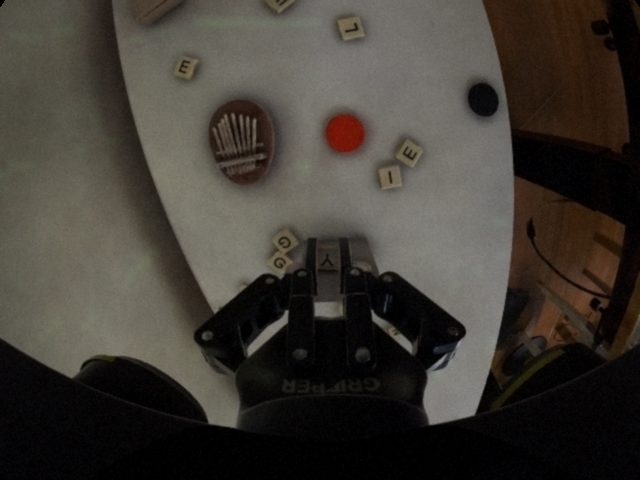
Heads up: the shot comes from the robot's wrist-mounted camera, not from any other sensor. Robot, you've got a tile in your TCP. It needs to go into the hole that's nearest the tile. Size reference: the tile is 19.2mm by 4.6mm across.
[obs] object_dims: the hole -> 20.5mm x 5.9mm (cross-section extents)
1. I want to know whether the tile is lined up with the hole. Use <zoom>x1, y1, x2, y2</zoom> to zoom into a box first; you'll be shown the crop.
<zoom>270, 210, 370, 310</zoom>
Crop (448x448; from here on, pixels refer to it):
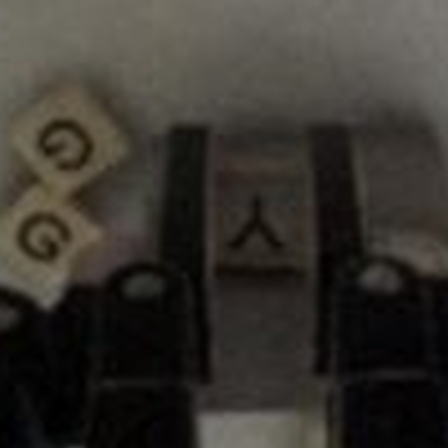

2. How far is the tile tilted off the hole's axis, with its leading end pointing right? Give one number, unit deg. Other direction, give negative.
-2

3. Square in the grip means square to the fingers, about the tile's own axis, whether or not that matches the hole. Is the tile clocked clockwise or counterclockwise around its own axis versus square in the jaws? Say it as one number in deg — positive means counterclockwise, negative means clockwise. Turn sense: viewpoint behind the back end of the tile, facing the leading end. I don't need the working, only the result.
-5

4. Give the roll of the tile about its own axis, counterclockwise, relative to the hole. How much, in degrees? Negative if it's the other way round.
-5

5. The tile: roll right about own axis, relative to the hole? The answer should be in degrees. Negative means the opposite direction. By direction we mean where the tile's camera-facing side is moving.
-5

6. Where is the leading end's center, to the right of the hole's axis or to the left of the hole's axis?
Right

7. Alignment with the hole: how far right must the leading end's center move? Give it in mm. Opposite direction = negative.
-3.1

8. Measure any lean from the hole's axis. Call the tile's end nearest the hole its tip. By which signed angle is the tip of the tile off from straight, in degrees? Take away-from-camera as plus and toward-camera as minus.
+7°

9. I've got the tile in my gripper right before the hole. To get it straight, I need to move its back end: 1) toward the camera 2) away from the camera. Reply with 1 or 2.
2

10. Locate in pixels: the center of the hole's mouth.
[238, 266]

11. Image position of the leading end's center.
[256, 261]

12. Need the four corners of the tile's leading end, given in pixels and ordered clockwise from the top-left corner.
[201, 250], [313, 255], [312, 271], [198, 267]

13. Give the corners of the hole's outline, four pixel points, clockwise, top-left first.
[178, 260], [298, 254], [299, 272], [177, 278]

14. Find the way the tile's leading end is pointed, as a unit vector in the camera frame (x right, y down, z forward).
[0.02, 0.85, 0.52]

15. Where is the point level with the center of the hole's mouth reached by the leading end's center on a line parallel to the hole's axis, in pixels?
[256, 266]
